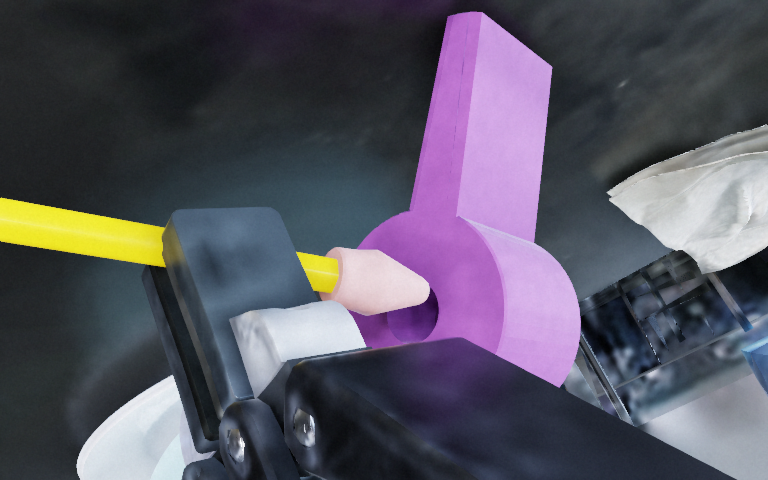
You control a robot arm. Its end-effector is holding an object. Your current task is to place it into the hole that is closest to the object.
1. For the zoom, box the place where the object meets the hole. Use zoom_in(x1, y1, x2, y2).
zoom_in(220, 150, 550, 480)
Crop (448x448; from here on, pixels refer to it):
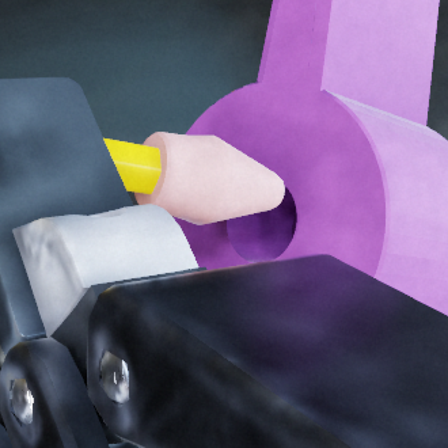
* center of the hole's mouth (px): [260, 219]
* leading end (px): [275, 191]
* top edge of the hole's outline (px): [268, 176]
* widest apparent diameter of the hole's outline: 87 px
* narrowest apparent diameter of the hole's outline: 69 px
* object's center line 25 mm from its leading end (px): [132, 167]
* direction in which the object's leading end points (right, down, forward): [0.86, 0.17, 0.48]
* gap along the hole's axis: 9.9 mm
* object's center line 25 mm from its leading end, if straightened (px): [171, 170]
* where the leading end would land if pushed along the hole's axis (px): [310, 199]
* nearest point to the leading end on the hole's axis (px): [225, 213]

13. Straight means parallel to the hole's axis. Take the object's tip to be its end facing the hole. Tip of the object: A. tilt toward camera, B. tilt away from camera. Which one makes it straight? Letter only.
B

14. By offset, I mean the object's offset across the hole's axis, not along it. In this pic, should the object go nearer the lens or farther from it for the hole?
Farther

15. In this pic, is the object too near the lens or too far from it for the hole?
Too near
